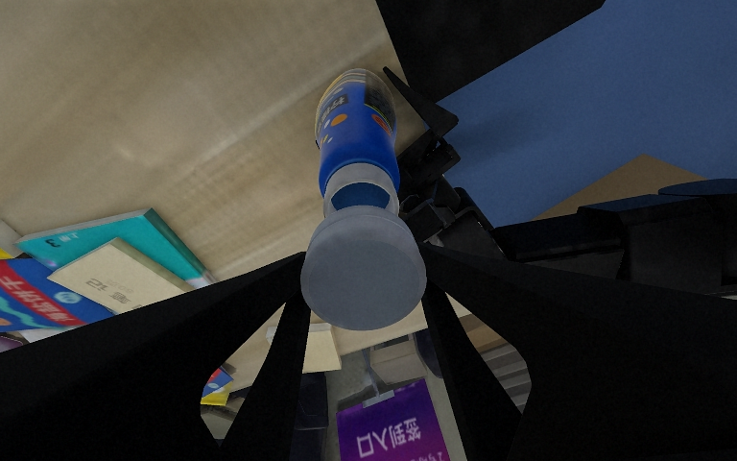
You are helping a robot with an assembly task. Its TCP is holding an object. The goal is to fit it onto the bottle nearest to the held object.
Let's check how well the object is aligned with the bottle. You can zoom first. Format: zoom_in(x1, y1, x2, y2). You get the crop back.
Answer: zoom_in(240, 130, 470, 360)
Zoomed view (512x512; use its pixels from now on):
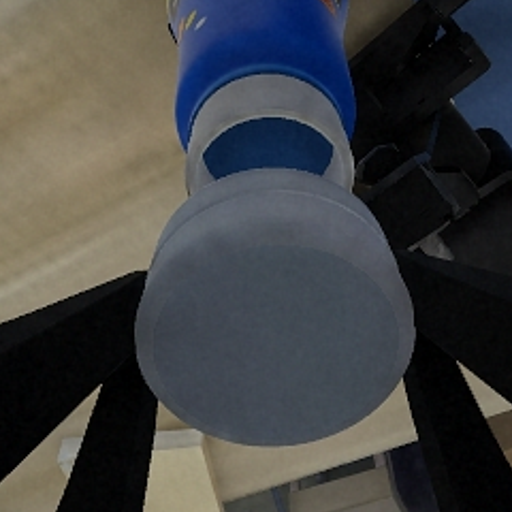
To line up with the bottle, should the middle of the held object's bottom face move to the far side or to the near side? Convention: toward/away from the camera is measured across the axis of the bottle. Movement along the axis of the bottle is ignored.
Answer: near side
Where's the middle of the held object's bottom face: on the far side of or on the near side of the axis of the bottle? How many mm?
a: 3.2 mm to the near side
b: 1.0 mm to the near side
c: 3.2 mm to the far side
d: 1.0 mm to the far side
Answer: c
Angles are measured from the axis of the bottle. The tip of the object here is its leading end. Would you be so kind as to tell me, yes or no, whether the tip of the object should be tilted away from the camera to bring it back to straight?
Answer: No
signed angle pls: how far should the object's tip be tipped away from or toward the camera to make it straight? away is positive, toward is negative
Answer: -11°
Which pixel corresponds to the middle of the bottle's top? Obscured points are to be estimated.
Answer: (270, 183)
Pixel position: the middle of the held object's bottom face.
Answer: (272, 276)
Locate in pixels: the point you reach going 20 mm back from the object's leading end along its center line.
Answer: (277, 351)
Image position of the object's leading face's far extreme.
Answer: (278, 367)
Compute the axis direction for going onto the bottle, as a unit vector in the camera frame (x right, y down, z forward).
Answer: [-0.06, -0.62, 0.79]
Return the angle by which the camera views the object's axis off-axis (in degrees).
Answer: 32°
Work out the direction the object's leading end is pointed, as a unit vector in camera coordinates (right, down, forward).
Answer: [-0.05, -0.45, 0.89]
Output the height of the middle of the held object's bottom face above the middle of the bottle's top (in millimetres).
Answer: 24.1 mm
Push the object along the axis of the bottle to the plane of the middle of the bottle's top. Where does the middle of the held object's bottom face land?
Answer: (267, 196)
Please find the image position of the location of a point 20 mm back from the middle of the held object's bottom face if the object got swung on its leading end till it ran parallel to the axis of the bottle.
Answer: (278, 370)
